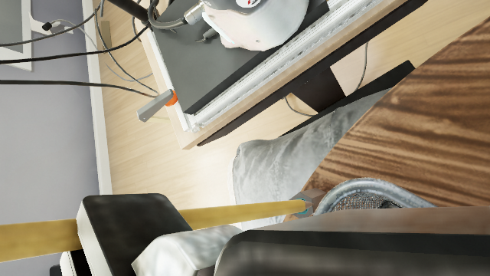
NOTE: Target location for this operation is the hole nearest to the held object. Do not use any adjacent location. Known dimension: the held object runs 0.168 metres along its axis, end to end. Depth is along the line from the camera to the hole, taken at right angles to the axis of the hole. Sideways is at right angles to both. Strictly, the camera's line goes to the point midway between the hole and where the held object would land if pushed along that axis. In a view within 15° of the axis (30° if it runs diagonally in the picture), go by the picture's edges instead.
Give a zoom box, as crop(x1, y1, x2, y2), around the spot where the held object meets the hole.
crop(260, 160, 360, 260)
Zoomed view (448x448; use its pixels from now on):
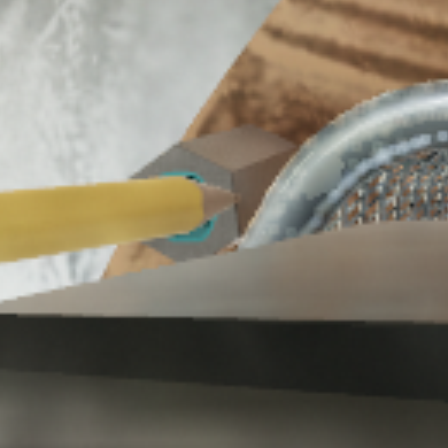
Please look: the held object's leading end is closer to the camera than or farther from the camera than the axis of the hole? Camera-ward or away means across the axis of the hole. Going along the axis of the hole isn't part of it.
Closer
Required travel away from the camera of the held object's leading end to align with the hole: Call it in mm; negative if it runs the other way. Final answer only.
8.3
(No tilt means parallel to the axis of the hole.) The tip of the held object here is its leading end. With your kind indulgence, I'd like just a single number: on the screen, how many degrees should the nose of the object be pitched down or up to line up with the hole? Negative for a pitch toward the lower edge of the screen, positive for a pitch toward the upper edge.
+7°
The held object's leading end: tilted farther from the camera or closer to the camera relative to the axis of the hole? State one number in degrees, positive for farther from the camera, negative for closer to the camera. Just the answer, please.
-7
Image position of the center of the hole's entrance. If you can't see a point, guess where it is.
(182, 206)
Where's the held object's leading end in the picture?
(237, 197)
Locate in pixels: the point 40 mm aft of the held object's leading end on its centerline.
(83, 216)
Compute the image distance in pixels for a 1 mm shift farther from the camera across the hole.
6.6
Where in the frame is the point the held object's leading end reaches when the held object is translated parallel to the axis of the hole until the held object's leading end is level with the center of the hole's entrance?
(239, 196)
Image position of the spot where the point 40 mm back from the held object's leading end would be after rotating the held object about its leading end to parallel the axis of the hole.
(140, 242)
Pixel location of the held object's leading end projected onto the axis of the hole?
(179, 207)
